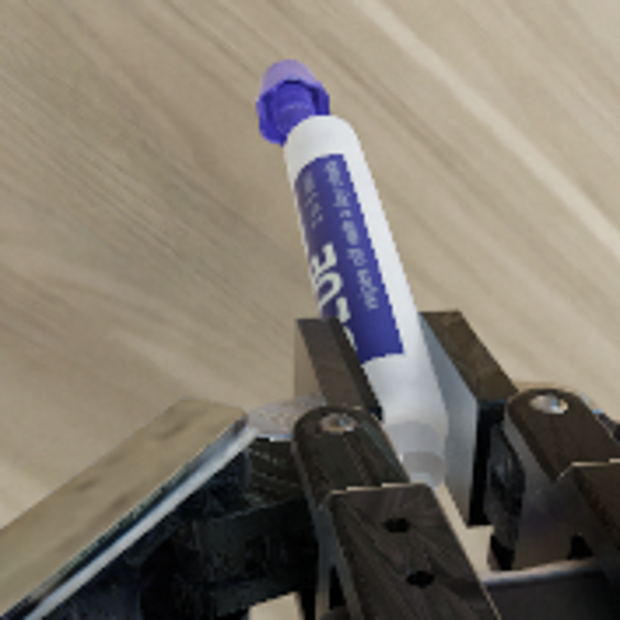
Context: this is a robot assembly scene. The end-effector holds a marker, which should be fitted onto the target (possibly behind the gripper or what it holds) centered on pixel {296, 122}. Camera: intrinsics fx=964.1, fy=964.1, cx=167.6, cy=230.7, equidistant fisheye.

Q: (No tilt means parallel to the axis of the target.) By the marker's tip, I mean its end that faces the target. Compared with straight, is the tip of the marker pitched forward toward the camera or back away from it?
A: The tip is pitched forward toward the camera.

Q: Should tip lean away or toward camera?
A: away

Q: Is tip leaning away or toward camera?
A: toward

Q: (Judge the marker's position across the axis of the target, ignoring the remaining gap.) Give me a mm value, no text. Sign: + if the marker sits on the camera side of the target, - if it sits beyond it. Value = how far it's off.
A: -2.0

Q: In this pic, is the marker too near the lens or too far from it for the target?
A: Too far

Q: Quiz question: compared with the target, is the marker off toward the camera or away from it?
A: Away from it

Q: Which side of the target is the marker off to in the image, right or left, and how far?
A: Right, 4.2 mm

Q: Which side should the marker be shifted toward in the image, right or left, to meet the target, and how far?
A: Left, 4.2 mm
